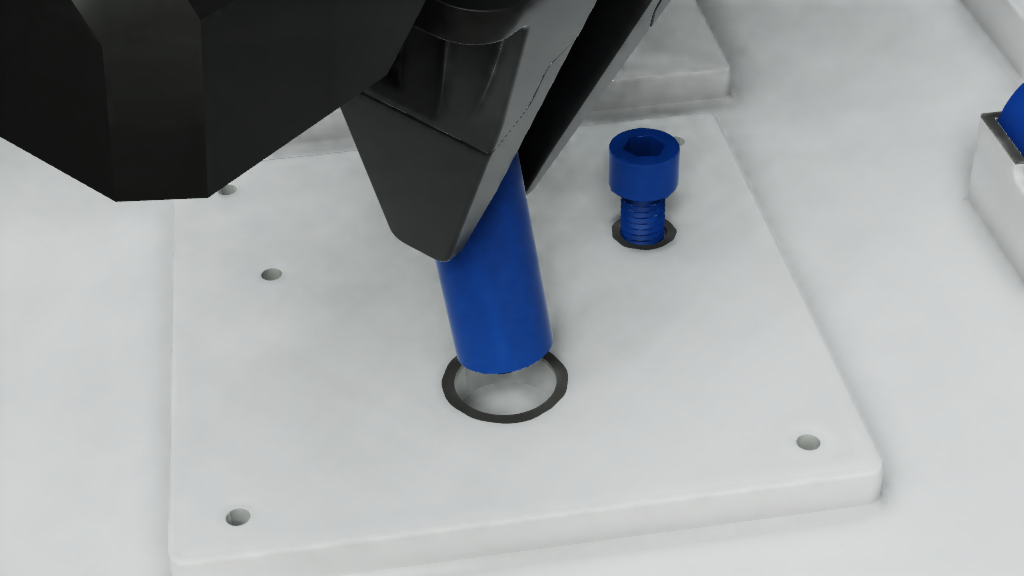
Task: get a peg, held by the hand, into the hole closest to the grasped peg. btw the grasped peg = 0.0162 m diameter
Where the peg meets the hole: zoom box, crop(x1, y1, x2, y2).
crop(290, 190, 620, 520)
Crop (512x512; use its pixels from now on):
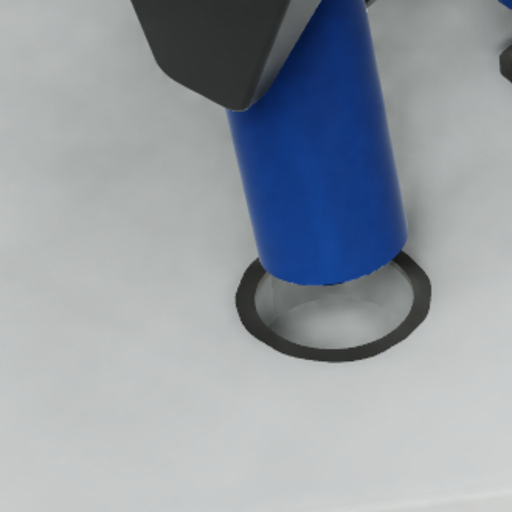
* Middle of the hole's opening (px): [334, 296]
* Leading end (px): [334, 245]
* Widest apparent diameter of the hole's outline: 159 px
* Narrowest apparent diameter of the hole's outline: 102 px
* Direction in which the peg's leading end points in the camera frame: [0.17, 0.84, 0.51]
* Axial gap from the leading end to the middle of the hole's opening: 7.1 mm
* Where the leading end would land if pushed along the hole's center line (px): [336, 296]
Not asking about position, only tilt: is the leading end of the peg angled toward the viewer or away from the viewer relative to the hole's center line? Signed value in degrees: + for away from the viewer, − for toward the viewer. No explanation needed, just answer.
-7
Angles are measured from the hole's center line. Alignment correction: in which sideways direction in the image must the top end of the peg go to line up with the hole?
Right
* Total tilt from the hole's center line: 10°
